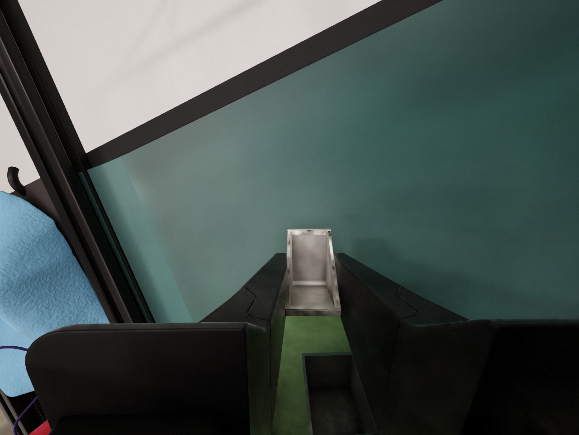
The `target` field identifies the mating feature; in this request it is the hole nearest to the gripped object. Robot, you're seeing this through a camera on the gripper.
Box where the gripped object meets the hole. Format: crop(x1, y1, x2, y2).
crop(180, 145, 470, 435)
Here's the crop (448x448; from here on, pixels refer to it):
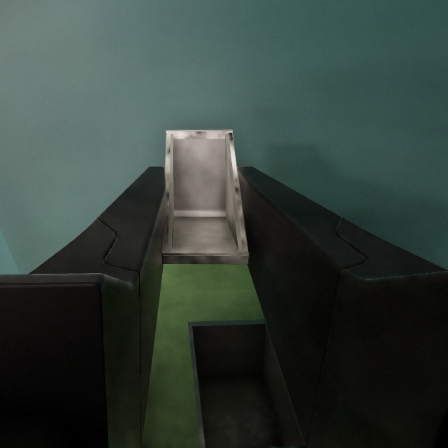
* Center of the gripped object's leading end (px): x=201, y=242
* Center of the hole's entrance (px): x=240, y=376
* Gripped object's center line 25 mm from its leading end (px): x=201, y=142
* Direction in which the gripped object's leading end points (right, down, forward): [0.01, 1.00, 0.01]
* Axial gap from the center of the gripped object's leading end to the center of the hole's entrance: 24 mm
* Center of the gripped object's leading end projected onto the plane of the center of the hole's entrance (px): x=202, y=325

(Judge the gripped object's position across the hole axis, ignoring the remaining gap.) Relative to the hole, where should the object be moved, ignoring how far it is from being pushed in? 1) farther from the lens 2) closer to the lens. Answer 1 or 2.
2

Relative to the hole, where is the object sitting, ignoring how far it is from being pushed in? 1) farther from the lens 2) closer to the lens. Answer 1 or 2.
1

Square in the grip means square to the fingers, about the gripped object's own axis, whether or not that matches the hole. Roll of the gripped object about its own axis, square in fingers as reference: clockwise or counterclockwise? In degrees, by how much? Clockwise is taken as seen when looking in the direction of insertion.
Clockwise, 3.9 deg

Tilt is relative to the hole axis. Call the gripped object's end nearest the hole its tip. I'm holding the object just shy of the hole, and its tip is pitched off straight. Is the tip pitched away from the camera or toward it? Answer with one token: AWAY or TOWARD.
TOWARD

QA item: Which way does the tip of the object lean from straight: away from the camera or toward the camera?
The tip leans 12.4° toward the camera.

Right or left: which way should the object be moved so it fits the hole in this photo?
right

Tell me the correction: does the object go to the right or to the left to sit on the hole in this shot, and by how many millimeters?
To the right, 9 millimeters

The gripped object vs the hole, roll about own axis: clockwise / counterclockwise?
Clockwise

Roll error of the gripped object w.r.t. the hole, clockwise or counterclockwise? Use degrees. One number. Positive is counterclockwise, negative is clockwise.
-2.8

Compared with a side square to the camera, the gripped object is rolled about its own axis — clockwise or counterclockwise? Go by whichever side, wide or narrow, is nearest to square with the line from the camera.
Counterclockwise
